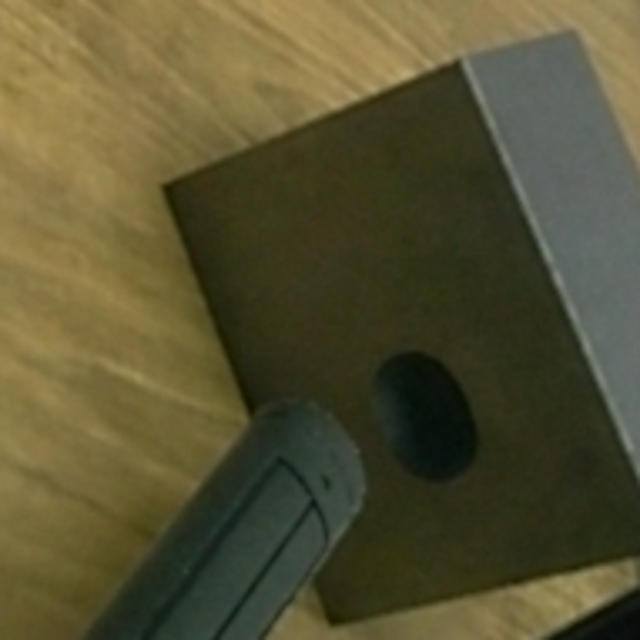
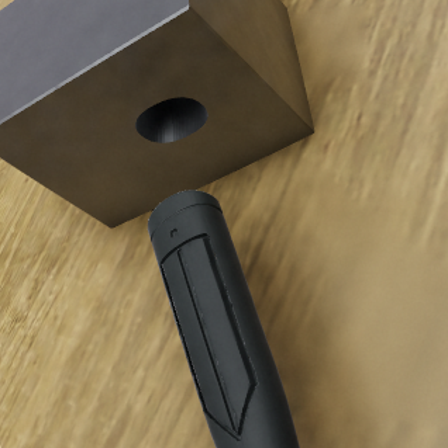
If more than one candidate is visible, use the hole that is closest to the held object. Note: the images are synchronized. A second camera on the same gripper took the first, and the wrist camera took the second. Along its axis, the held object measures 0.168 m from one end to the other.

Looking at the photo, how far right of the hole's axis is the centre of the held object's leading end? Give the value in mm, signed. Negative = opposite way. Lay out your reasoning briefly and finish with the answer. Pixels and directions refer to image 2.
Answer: Leading end at (181, 209), hole at (171, 120)
Gap along the axis ≈ 22.9 mm
Pushed straight in, it lands at (177, 137)
Its miss has a component of 5.2 px right
Scale that way ≈ 3.88 px/mm
Offset = 5.2 / 3.88 = 1.3 mm
=> 1.3

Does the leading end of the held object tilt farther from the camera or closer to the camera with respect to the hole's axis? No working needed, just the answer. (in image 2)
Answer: farther

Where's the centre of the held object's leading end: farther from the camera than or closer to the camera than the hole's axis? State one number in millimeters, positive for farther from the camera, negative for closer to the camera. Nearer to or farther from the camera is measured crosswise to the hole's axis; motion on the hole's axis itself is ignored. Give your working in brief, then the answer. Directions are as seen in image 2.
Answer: Image 2: leading end at (181, 209), hole at (171, 120)
Image 1: leading end at (312, 453), hole at (423, 416)
Let g be the gap along the axis, d the offset away from image 2's camera, and s the offset to the right in image 2
s ≈ 1.3 mm
In image 2 it looks 21.6 mm out along the axis: 0.76 g + 0.66 d = 21.6
In image 1 it looks -4.3 mm across the axis (down is positive): -0.77 d + 0.63 s = -4.3
Solving: g = 22.6 mm, d = 6.6 mm
=> 6.6
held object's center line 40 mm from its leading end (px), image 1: (184, 623)
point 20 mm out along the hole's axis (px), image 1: (367, 456)
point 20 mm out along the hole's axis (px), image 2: (174, 184)
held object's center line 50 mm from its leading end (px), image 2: (239, 391)
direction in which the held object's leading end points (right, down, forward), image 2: [-0.22, -0.63, 0.74]
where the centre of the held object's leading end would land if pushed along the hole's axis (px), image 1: (380, 409)
